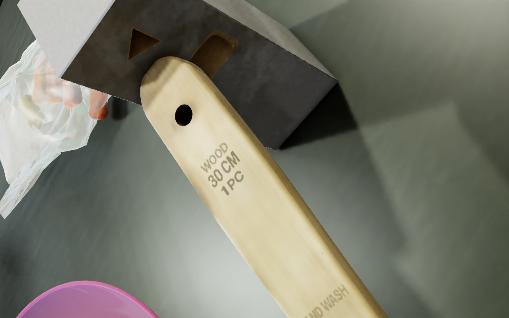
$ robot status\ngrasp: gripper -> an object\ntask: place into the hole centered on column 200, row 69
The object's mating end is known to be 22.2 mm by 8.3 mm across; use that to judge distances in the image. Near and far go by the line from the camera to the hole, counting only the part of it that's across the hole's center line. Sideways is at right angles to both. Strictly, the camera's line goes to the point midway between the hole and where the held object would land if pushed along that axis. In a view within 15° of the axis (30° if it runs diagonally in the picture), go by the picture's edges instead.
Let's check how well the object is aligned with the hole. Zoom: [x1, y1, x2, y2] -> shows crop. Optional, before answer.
[10, 10, 300, 300]
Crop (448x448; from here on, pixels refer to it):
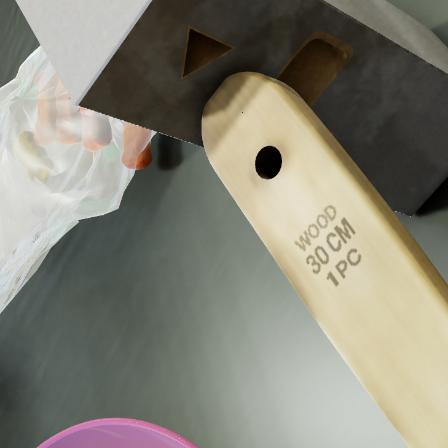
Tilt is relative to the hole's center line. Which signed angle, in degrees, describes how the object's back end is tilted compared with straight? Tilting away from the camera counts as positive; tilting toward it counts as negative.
+5°
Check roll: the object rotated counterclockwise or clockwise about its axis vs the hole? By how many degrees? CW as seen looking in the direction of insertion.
Counterclockwise, 1 deg
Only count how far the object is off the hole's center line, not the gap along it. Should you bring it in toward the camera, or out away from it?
Out away from it
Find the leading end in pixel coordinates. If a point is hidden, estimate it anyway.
(226, 92)
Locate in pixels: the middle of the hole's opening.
(293, 92)
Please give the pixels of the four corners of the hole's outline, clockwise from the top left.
(312, 34), (350, 54), (276, 145), (236, 130)
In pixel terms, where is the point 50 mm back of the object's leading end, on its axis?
(357, 276)
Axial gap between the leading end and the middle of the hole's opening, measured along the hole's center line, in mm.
3.5 mm
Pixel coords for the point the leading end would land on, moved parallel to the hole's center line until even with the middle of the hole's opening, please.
(219, 82)
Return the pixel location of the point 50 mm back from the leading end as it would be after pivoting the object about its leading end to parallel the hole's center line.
(350, 266)
